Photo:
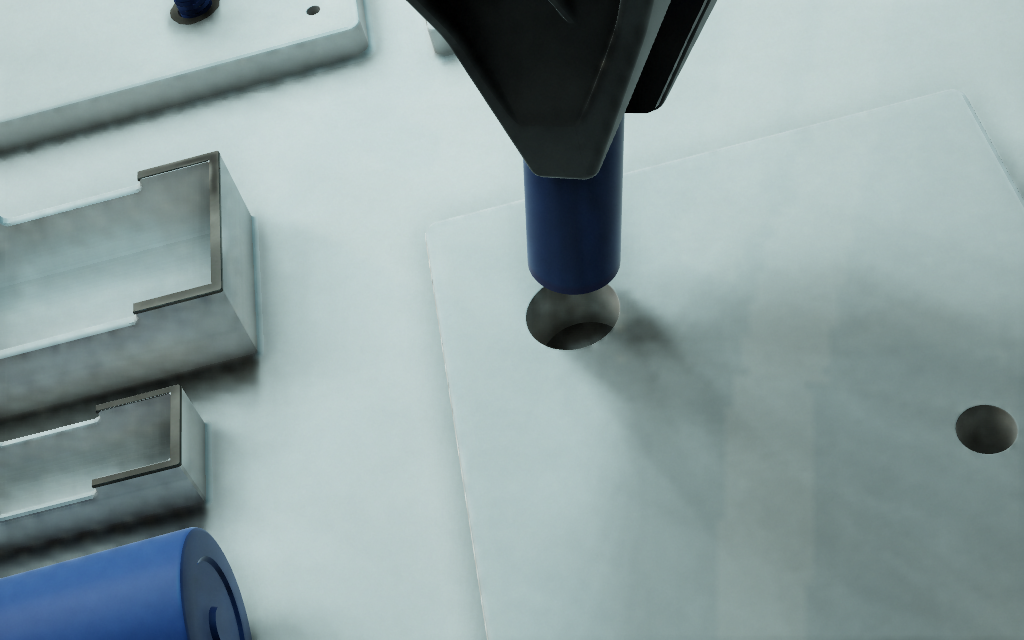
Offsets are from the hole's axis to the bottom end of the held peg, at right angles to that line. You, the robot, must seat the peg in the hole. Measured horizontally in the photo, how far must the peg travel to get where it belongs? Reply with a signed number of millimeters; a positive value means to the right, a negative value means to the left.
-2.5 mm
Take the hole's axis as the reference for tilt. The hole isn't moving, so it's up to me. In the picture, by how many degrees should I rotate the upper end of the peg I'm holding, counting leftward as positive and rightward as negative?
9.5°
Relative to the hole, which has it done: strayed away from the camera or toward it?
away
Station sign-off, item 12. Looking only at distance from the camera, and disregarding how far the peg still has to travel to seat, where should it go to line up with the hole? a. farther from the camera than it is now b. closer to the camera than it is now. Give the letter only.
b
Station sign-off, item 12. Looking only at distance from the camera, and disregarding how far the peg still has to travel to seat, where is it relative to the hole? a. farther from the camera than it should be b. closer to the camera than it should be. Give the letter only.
a
